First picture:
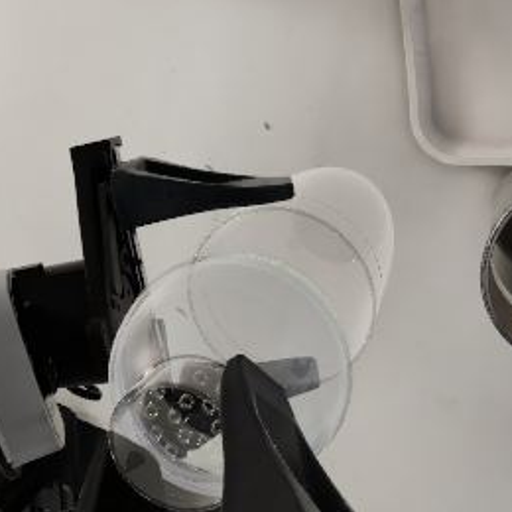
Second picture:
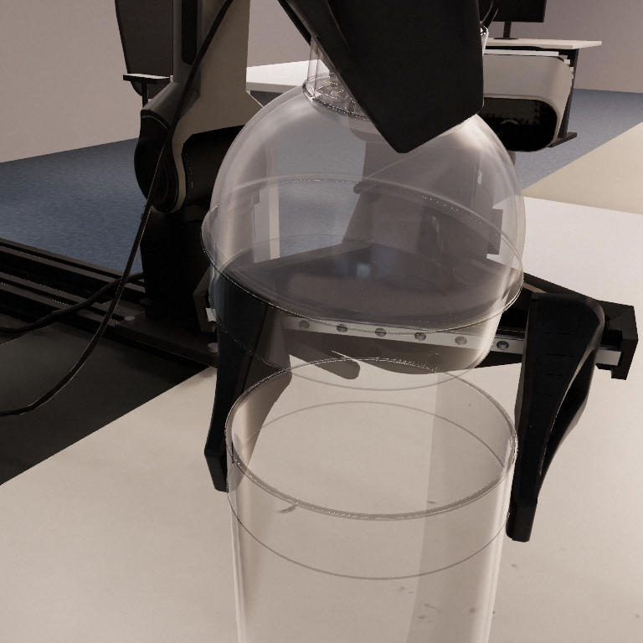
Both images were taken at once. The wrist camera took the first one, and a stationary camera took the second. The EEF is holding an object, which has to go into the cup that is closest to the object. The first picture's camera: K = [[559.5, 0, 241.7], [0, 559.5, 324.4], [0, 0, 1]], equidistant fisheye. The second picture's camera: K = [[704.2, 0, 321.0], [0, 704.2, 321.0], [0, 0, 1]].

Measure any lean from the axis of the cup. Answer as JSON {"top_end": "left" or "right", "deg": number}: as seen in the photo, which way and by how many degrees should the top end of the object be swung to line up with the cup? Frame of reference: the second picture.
{"top_end": "left", "deg": 7}

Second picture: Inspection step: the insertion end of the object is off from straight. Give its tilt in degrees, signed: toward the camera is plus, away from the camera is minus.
-8°

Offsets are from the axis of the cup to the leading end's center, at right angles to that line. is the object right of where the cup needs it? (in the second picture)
no

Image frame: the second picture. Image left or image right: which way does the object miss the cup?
Image left

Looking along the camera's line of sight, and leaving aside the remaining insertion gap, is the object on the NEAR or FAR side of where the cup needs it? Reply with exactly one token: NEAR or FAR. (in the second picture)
FAR

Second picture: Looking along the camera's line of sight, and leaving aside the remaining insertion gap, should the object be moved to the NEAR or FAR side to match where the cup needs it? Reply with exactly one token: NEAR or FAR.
NEAR
